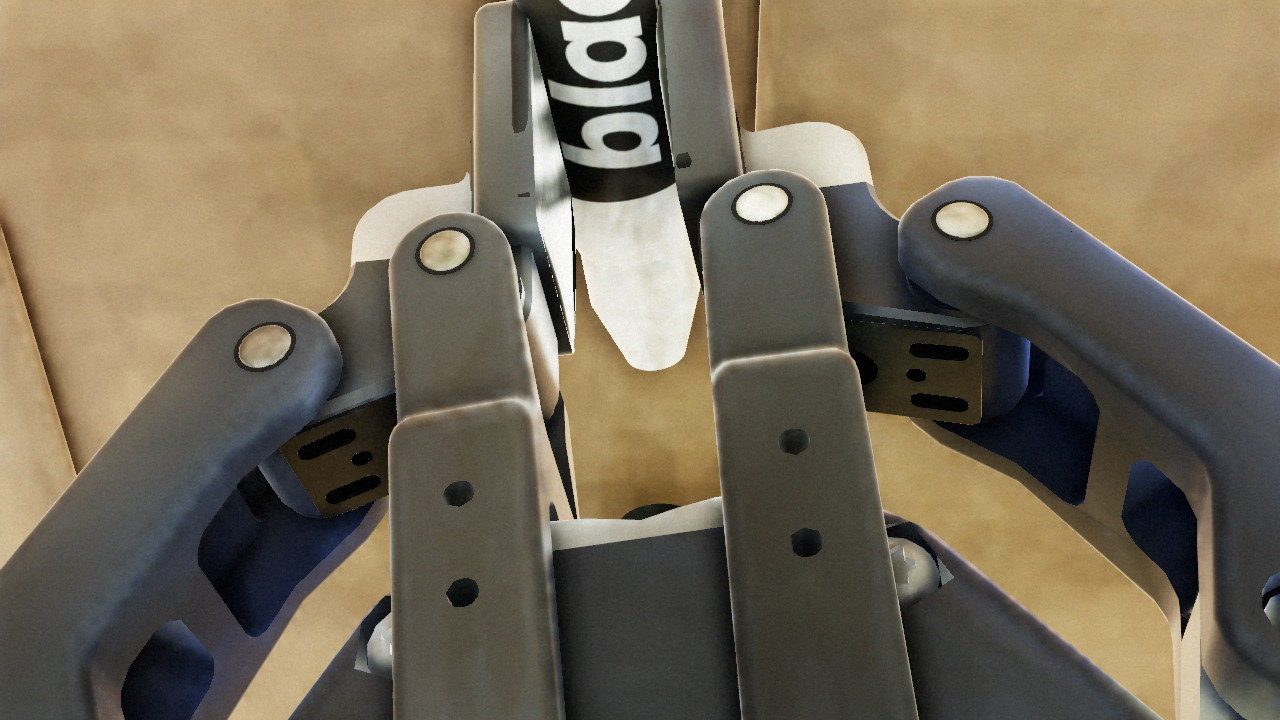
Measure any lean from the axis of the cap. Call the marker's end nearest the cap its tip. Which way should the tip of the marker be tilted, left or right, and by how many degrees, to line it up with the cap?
Left, 10 degrees

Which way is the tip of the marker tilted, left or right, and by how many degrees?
Right, 10 degrees

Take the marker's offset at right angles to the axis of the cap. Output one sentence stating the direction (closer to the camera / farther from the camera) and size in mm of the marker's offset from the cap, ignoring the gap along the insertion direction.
The marker is 2.6 mm closer to the camera.

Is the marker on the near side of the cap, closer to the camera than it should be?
Yes

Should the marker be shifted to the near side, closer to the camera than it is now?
No

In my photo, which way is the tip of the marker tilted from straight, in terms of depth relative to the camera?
Away from the camera

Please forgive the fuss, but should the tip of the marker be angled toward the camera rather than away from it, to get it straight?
Yes

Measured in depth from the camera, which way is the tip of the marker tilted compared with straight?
Away from the camera

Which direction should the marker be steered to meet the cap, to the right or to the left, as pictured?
It should be steered to the right.
